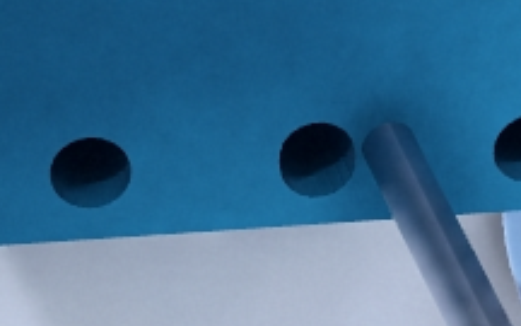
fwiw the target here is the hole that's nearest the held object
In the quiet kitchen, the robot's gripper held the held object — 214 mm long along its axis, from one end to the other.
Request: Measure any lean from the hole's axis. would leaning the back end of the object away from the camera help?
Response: no
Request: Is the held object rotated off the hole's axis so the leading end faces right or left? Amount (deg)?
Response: 1° left
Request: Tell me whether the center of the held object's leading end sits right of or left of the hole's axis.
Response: right
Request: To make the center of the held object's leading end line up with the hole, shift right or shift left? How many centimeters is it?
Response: 0.78 cm left
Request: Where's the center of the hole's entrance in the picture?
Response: [317, 160]
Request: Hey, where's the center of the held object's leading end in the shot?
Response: [387, 143]
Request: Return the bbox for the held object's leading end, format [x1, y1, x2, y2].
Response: [361, 120, 413, 165]
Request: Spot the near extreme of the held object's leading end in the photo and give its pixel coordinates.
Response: [378, 123]
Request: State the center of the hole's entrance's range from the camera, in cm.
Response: 22.9 cm
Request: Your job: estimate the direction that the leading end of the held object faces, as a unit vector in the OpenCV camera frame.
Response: [-0.38, -0.64, 0.67]
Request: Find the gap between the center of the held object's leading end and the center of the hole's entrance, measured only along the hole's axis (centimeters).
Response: 0.31
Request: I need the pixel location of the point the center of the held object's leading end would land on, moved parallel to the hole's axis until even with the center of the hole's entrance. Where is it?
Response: [381, 130]
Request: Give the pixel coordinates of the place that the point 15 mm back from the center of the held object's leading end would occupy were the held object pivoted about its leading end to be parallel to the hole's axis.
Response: [420, 210]
